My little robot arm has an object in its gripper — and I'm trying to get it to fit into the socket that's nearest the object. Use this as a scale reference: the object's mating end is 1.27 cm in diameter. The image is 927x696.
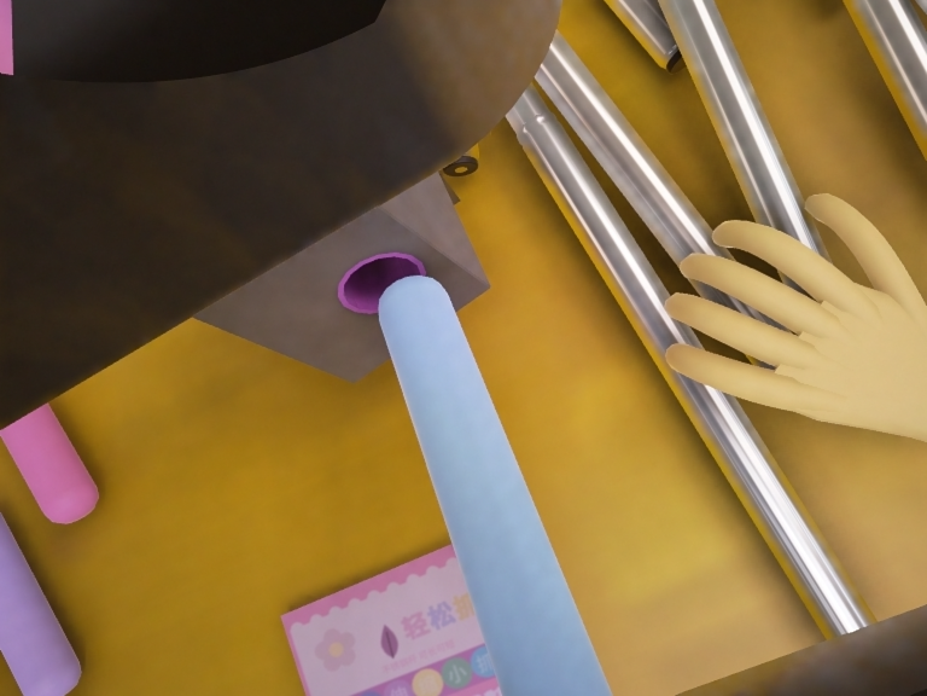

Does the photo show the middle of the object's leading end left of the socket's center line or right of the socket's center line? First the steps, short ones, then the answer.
Leading end at x=409, y=296, socket at x=382, y=284
Gap along the axis ≈ 4.3 mm
Pushed straight in, it lands at x=402, y=278
Its miss has a component of 21.3 px right
Scale that way ≈ 5.67 px/mm
Offset = 21.3 / 5.67 = 3.8 mm
=> Right
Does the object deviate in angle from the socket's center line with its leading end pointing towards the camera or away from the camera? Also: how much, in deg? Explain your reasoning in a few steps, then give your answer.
Leading end at x=409, y=296
50 mm back along its center line: x=507, y=560
If it were straight, that would be at x=513, y=565
The difference has a component of 6.3 px towards the camera
At about 1.96 px/mm, that's 6.3 / 1.96 = 3.2 mm
Its back end leans asin(3.2 / 50) = 4° that way, so its leading end points away from the camera
=> Away, 4°
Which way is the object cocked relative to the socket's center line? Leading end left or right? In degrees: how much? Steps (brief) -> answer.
Leading end at x=409, y=296
50 mm back along its center line: x=507, y=560
If it were straight, that would be at x=513, y=565
The difference has a component of 4.3 px left
At about 7.2 px/mm, that's 4.3 / 7.2 = 0.6 mm
Its back end leans asin(0.6 / 50) = 1° that way, so its leading end points right
=> Right, 1°
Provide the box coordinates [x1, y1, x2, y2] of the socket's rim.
[343, 256, 420, 310]
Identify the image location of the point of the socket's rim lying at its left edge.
x=344, y=298
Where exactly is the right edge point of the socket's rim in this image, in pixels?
x=420, y=270
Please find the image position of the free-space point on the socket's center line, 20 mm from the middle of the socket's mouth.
x=416, y=376
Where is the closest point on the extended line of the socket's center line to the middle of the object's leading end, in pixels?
x=389, y=302
